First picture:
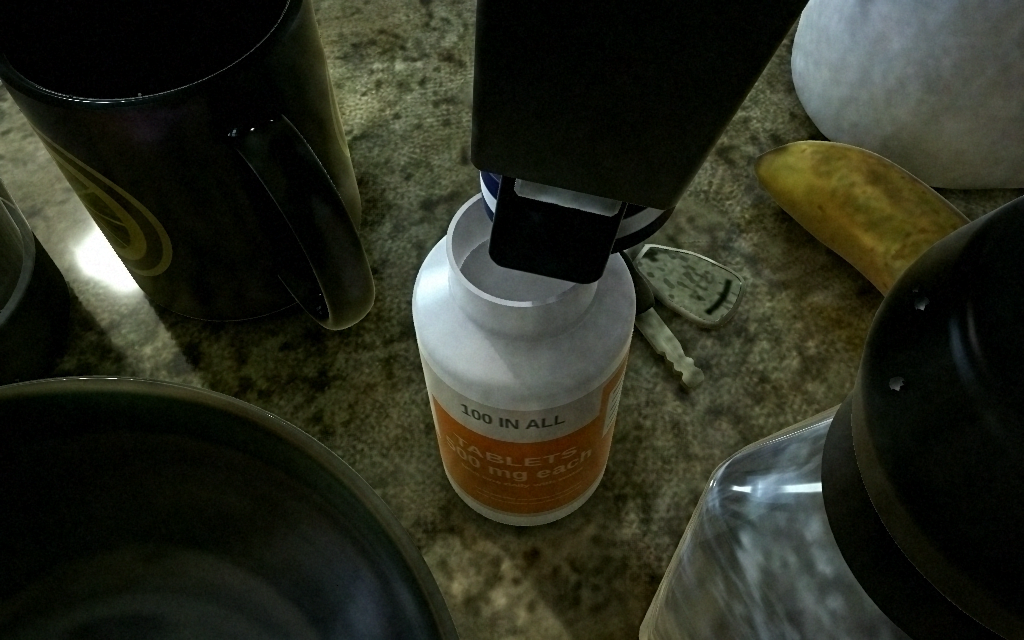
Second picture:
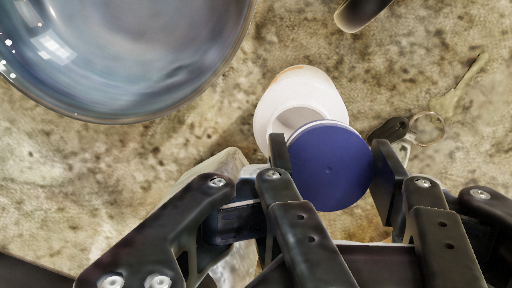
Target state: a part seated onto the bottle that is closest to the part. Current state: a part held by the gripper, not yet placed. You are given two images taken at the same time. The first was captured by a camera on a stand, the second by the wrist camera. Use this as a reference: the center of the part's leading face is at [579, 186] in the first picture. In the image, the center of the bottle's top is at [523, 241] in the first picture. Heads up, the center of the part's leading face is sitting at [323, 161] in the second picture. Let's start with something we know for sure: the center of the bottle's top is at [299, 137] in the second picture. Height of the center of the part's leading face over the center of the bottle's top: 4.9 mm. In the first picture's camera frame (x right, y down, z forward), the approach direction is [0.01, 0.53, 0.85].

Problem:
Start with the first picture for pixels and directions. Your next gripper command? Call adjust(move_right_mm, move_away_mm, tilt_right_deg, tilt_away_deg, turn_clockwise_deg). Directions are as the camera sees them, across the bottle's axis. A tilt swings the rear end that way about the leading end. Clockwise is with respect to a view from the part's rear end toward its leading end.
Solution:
adjust(-11.0, -10.6, 4, -6, 0)
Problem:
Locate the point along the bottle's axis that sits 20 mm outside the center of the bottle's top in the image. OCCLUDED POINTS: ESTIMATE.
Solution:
[523, 175]
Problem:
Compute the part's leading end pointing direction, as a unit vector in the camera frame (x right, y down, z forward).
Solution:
[0.08, 0.62, 0.78]
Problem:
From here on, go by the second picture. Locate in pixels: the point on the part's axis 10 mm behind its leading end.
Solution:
[327, 167]
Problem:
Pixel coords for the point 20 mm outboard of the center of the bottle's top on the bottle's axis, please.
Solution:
[299, 149]
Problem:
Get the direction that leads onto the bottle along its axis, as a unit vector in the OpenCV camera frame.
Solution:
[0.12, -0.28, 0.95]
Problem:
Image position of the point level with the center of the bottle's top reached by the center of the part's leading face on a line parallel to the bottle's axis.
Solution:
[323, 158]
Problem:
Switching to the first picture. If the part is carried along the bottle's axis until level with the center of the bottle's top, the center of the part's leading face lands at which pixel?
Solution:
[578, 202]
